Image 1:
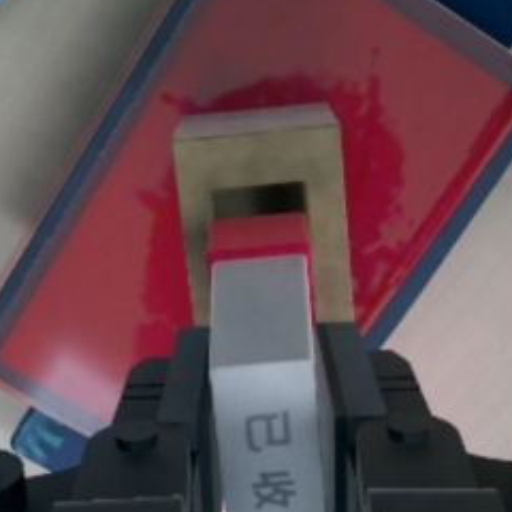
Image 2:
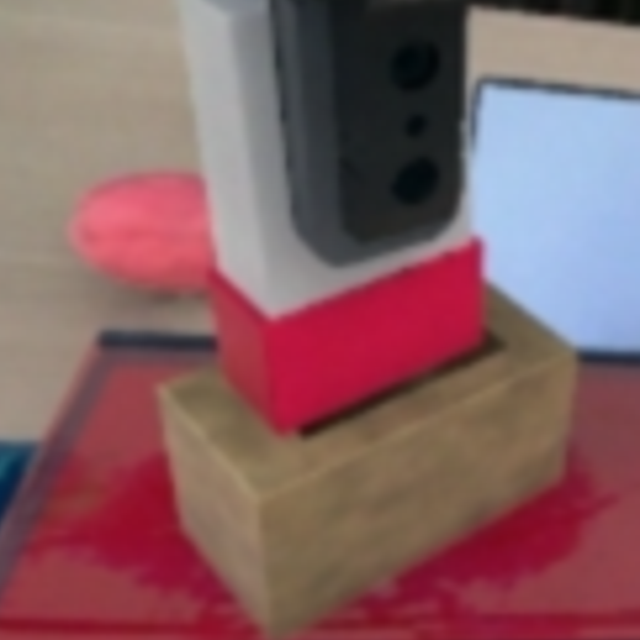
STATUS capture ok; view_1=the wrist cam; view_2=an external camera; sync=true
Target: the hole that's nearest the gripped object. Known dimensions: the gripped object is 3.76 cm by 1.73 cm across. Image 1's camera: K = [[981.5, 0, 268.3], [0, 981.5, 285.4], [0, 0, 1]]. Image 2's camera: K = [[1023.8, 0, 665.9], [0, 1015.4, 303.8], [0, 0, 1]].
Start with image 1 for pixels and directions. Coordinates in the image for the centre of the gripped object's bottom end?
x=266, y=309

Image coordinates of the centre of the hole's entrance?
x=264, y=286

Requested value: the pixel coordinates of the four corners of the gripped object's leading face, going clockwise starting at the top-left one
x=210, y=219, x=303, y=210, x=318, y=394, x=231, y=402

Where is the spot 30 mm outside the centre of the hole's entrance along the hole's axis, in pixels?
x=267, y=341

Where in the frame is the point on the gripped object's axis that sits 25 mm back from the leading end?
x=268, y=362

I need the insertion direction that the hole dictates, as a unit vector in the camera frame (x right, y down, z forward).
[-0.02, -0.30, 0.95]

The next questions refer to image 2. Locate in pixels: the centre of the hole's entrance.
x=381, y=360

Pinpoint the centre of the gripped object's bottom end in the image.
x=358, y=360

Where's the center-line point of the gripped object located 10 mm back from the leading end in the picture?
x=355, y=312

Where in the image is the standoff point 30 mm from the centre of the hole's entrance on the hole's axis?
x=378, y=206

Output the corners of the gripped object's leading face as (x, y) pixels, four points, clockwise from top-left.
x=222, y=378, x=424, y=295, x=484, y=343, x=278, y=439

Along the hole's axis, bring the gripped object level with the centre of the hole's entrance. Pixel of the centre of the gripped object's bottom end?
x=359, y=368

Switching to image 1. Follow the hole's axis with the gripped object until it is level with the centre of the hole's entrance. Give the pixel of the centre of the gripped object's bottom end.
x=266, y=307

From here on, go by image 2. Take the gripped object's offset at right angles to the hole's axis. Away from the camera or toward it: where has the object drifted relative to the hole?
Toward it

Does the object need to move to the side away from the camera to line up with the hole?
Yes

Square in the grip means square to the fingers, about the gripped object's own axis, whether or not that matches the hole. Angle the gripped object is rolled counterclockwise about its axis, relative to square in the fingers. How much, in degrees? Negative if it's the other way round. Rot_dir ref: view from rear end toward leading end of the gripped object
4
